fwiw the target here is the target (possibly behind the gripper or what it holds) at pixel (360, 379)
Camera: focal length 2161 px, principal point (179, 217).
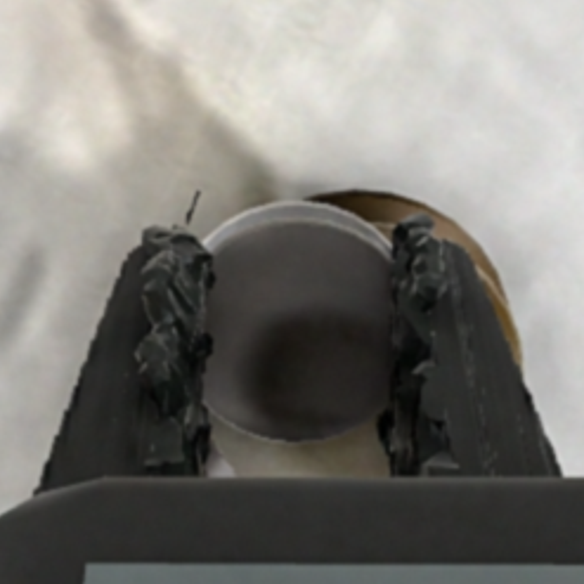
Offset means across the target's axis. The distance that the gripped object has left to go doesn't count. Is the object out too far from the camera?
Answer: No
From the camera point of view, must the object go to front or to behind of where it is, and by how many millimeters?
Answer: To behind, 6.3 mm
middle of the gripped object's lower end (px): (295, 311)
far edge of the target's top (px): (375, 527)
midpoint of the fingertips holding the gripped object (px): (296, 278)
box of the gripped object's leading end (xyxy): [177, 200, 415, 418]
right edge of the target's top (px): (525, 363)
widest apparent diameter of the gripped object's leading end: 238 px
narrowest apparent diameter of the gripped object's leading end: 218 px
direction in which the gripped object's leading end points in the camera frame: [0.04, -0.35, 0.94]
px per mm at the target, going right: 13.9
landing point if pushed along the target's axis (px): (295, 304)
